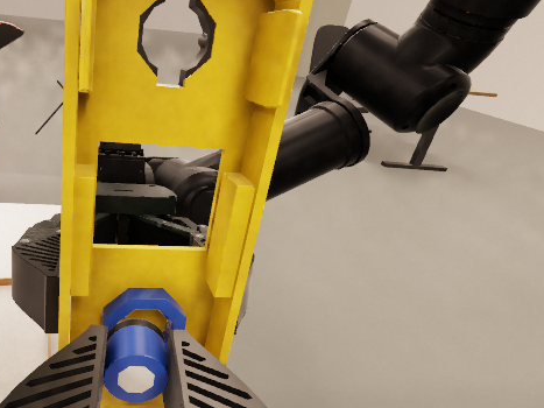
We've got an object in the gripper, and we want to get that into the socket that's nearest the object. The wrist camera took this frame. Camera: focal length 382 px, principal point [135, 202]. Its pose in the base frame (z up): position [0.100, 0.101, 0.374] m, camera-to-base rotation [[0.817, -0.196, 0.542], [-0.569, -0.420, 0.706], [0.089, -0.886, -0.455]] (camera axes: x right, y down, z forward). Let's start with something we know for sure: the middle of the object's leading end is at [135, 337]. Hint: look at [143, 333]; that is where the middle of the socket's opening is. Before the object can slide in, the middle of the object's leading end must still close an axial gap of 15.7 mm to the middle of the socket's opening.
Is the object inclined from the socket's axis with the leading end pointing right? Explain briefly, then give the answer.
Leading end at [135, 337]
10 mm back along its center line: [135, 357]
If it were straight, that would be at [138, 357]
The difference has a component of 2.7 px left
At about 2.8 px/mm, that's 2.7 / 2.8 = 1.0 mm
Its tail end leans asin(1.0 / 10) = 6° that way, so its leading end points right
Answer: Yes
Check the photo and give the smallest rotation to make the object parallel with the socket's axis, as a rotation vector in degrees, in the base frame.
[-1, 1, 6]
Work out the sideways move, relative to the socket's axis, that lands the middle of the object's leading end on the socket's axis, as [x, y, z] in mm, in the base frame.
[5.3, -4.1, -11.7]
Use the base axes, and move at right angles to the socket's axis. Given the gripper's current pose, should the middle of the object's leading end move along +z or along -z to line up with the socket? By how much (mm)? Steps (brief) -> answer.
Move right ≈ 3.8 mm, along [0.86, -0.45, 0.22]
Move farther from the camera ≈ 12.9 mm, along [0.15, -0.18, -0.97]
z: 3.8 × 0.22 + 12.9 × -0.97 = -11.7 mm
Answer: -z, 11.7 mm
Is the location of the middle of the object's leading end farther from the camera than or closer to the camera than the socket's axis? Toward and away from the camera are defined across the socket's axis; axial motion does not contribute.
Closer
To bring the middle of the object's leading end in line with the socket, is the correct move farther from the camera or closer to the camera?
Farther
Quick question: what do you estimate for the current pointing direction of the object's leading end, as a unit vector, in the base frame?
[0.56, 0.82, -0.07]
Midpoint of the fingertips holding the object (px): [135, 357]
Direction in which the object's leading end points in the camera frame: [-0.02, -0.39, 0.92]
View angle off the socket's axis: 42 deg
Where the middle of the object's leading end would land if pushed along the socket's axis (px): [130, 311]
